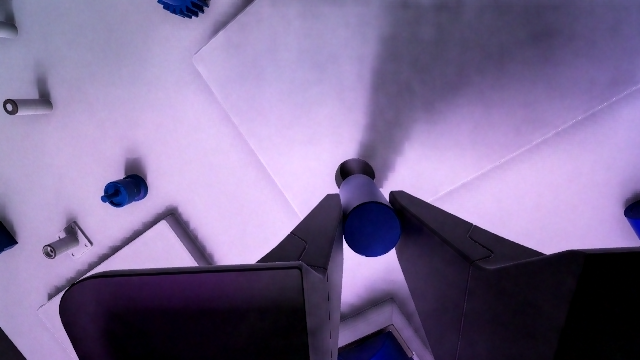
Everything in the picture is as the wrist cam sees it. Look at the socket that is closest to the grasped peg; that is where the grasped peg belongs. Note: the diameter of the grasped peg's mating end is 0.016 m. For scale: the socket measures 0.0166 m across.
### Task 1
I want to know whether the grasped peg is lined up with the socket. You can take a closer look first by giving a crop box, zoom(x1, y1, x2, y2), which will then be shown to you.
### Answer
zoom(270, 130, 410, 270)
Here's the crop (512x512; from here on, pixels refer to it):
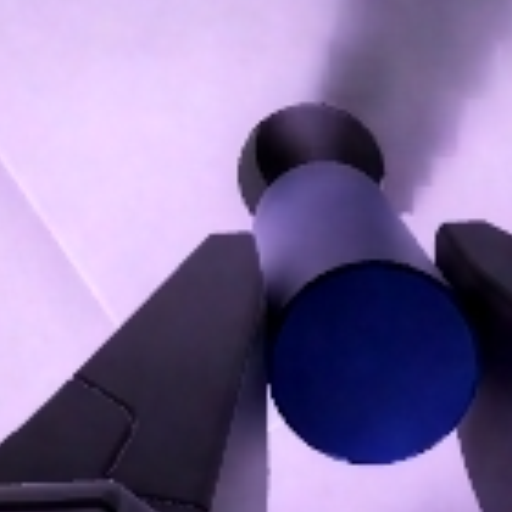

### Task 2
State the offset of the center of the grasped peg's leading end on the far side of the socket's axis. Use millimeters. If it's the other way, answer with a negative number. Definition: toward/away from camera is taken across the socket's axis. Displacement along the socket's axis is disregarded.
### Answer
+4.5

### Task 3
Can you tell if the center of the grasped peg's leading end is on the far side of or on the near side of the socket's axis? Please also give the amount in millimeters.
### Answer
far side, 4.5 mm

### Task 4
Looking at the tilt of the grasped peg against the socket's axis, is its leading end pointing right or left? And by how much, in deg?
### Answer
left, 7.5°

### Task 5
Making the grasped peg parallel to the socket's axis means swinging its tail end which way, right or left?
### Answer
left

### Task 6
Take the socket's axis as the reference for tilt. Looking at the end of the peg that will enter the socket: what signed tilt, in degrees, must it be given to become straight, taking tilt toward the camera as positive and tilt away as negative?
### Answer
7.5°

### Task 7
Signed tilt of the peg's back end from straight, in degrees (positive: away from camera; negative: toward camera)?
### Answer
-7.5°
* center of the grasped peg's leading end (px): (323, 230)
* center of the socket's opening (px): (310, 175)
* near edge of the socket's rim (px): (335, 107)
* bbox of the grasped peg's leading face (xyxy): [252, 160, 394, 299]
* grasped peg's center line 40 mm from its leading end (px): (361, 329)
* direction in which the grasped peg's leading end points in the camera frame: [0.03, -0.16, 0.99]
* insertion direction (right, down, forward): [0.20, -0.24, 0.95]

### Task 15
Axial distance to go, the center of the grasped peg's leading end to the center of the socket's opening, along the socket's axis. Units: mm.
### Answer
Hard to tell when looking along the axis: about 0 to 13 mm. A look from the side would help.
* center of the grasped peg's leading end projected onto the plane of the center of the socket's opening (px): (325, 222)
